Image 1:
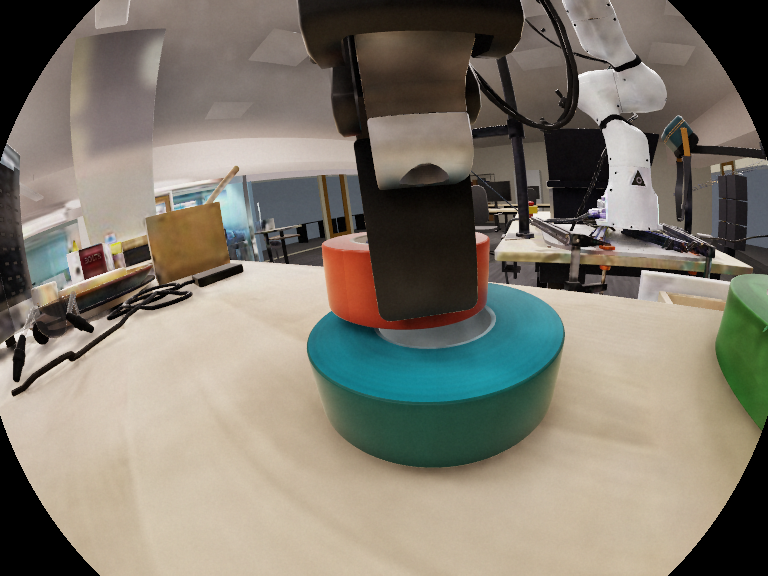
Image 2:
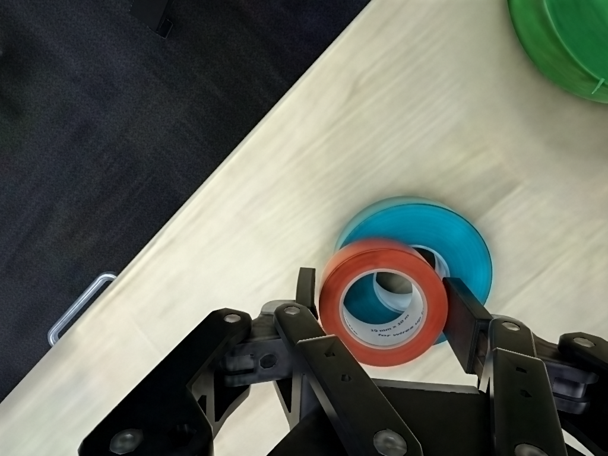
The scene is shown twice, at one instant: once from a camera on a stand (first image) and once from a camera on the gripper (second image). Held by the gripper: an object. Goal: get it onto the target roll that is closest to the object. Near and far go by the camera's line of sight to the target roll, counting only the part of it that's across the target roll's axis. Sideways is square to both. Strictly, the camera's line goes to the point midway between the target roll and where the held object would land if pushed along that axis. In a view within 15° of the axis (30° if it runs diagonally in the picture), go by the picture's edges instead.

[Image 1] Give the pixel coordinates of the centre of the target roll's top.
(434, 316)

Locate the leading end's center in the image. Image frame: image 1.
(408, 295)

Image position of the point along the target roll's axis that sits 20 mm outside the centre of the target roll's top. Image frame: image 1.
(429, 246)

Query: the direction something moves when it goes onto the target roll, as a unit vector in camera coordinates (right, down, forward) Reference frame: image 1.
[0.12, 0.95, 0.29]

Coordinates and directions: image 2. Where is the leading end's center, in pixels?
(376, 291)

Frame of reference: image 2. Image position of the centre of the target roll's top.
(411, 280)

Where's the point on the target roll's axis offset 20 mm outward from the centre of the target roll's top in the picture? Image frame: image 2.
(421, 300)

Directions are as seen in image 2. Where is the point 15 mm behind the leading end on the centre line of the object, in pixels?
(380, 304)

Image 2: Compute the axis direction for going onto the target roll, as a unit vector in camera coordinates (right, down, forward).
[0.07, -0.27, 0.96]

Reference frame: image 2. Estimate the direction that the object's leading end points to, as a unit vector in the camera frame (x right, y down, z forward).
[0.06, -0.21, 0.98]

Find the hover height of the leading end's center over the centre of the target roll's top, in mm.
1.9 mm

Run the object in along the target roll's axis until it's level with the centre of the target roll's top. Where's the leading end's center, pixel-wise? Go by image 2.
(375, 289)

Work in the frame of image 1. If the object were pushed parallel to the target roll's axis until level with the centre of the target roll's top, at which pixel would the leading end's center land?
(409, 300)

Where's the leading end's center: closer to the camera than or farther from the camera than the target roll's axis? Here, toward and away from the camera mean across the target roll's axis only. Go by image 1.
farther

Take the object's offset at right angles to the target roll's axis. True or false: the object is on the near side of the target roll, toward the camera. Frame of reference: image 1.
False

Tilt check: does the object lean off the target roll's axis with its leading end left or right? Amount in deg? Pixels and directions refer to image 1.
left, 3.7 deg

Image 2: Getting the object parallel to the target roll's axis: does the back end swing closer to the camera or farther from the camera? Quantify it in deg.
farther, 3.0 deg

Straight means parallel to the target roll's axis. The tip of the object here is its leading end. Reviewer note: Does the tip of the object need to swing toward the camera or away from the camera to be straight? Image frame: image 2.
The tip needs to swing 3.0° toward the camera.
